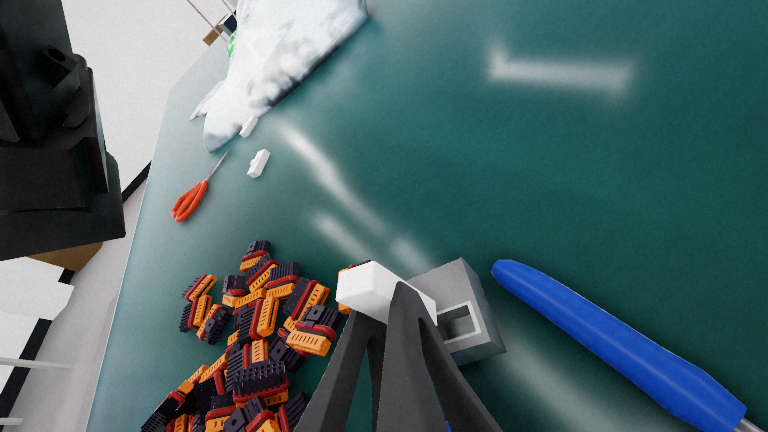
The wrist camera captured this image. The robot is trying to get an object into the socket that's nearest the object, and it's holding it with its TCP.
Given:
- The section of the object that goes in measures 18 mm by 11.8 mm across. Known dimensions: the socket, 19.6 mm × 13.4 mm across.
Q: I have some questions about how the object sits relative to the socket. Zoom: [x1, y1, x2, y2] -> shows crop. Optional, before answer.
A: [340, 212, 560, 432]
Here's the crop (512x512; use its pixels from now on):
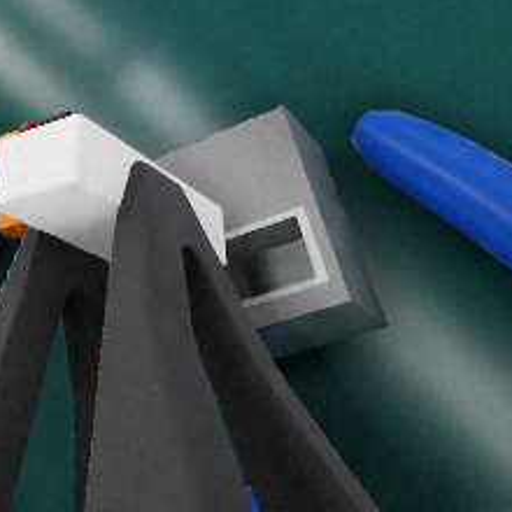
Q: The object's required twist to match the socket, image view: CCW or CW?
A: CCW
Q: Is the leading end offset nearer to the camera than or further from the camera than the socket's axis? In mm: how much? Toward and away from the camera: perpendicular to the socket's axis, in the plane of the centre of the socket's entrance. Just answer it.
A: further, 7.5 mm
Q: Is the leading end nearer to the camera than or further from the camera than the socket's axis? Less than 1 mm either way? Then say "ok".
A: further
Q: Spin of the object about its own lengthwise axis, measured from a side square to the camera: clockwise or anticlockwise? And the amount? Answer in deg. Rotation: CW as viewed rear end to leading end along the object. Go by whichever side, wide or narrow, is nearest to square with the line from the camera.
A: anticlockwise, 34°
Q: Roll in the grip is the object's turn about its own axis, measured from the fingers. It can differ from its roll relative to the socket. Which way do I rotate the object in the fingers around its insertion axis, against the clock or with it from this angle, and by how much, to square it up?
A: Against the clock, 8°
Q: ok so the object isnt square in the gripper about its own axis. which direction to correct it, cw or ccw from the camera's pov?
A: ccw
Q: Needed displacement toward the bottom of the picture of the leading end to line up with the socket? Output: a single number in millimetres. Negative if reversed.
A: -5.7
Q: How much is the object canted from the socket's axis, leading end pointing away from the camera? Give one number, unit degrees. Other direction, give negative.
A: -5
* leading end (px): [187, 245]
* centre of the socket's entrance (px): [263, 259]
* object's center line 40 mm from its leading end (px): [63, 176]
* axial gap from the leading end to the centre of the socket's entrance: 18.1 mm
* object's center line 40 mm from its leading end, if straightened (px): [76, 183]
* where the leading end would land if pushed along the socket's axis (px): [223, 266]
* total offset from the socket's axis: 9.4 mm
